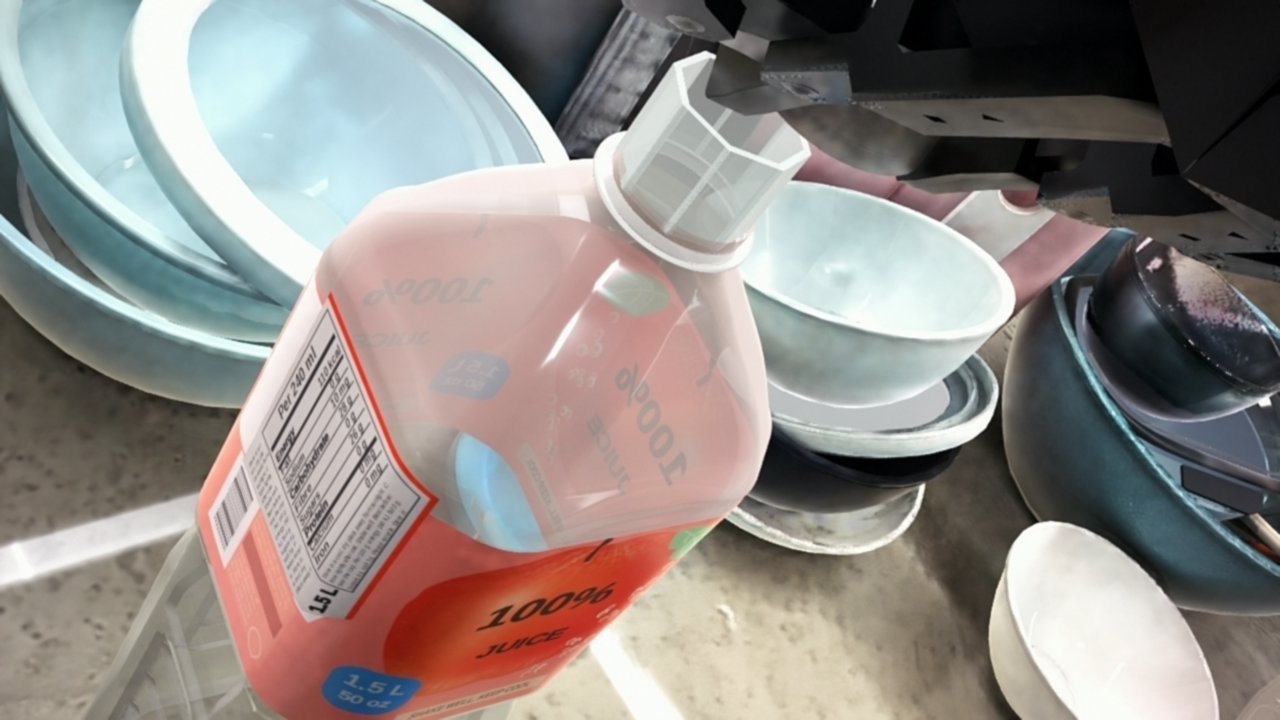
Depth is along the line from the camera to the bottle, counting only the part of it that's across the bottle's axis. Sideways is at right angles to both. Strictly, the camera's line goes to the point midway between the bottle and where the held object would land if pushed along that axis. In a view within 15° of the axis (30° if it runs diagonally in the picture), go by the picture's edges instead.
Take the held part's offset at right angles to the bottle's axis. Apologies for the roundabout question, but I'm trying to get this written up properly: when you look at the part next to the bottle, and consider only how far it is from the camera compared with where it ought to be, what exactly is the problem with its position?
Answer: It's too far from the camera

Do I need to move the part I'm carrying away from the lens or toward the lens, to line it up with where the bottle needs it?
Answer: I need to move it toward the lens.

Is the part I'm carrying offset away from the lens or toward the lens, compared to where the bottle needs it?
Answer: It's offset away from the lens.

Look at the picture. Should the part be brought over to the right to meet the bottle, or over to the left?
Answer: left

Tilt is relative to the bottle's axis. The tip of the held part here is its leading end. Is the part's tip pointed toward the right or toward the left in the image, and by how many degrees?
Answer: Toward the right, 4°

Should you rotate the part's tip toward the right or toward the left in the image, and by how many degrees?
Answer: Toward the left, 4°
